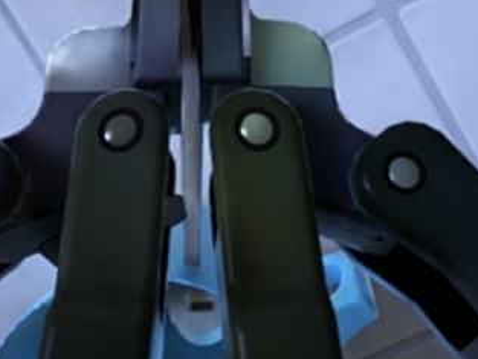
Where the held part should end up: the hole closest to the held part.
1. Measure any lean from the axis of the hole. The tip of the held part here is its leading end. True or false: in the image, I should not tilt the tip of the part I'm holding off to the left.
True

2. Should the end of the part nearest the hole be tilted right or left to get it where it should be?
right

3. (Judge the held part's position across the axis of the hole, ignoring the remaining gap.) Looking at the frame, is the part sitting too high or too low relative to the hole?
Too high

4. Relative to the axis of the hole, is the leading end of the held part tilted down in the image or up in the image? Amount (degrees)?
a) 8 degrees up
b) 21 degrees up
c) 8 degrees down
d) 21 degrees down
c

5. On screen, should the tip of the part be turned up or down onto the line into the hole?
up

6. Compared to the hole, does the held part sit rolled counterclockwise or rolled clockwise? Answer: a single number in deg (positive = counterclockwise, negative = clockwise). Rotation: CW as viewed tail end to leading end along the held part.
-8

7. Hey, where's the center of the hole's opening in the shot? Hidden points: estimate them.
(199, 301)

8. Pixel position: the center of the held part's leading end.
(191, 265)

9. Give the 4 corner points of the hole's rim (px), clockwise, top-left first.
(185, 292), (212, 290), (213, 310), (185, 311)

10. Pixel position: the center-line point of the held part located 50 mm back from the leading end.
(192, 195)

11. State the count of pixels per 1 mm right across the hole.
3.4

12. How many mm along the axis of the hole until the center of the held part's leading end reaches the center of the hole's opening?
Unclear from nearly end-on: probably 17 to 45 mm. A side view would help.

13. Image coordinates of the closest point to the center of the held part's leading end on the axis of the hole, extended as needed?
(194, 289)

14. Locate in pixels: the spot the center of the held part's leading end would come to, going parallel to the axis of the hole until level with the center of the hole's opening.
(196, 278)
